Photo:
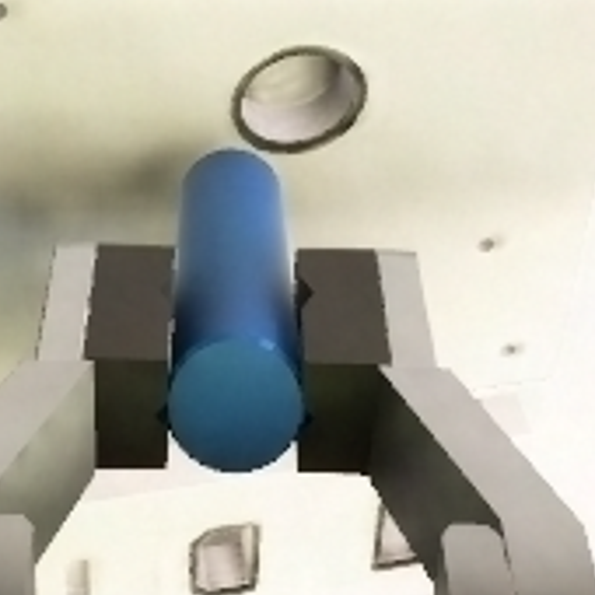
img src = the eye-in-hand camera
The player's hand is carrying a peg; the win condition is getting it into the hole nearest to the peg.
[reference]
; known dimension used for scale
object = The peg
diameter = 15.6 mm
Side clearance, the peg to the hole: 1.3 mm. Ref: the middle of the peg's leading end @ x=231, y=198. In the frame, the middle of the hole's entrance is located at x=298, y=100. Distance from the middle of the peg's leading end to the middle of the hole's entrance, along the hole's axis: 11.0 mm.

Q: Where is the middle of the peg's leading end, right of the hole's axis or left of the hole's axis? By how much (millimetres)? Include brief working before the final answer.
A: Leading end at x=231, y=198, hole at x=298, y=100
Gap along the axis ≈ 11.0 mm
Pushed straight in, it lands at x=219, y=143
Its miss has a component of 87.2 px left
Scale that way ≈ 6.29 px/mm
Offset = 87.2 / 6.29 = 13.9 mm
Answer: 13.9 mm left
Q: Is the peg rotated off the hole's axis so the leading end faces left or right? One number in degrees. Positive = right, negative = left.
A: 4
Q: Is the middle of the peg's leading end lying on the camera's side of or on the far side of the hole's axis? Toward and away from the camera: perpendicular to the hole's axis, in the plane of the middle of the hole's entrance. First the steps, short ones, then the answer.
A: Leading end at x=231, y=198, hole at x=298, y=100
Gap along the axis ≈ 11.0 mm
Pushed straight in, it lands at x=219, y=143
Its miss has a component of 19.4 px away from the camera
Scale that way ≈ 4.64 px/mm
Offset = 19.4 / 4.64 = 4.2 mm
Answer: Far side
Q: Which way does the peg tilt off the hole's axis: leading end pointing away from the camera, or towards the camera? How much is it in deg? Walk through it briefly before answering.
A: If it were straight, the peg would be seen about 49° from end-on
It's seen about 25° from end-on
Its back end leans 49 - 25 = 24° towards the camera, so its leading end points away from the camera
Answer: 24 degrees away
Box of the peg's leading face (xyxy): [179, 147, 282, 249]
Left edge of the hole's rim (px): x=241, y=116
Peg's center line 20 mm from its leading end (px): x=232, y=267
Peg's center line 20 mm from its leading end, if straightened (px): x=255, y=317
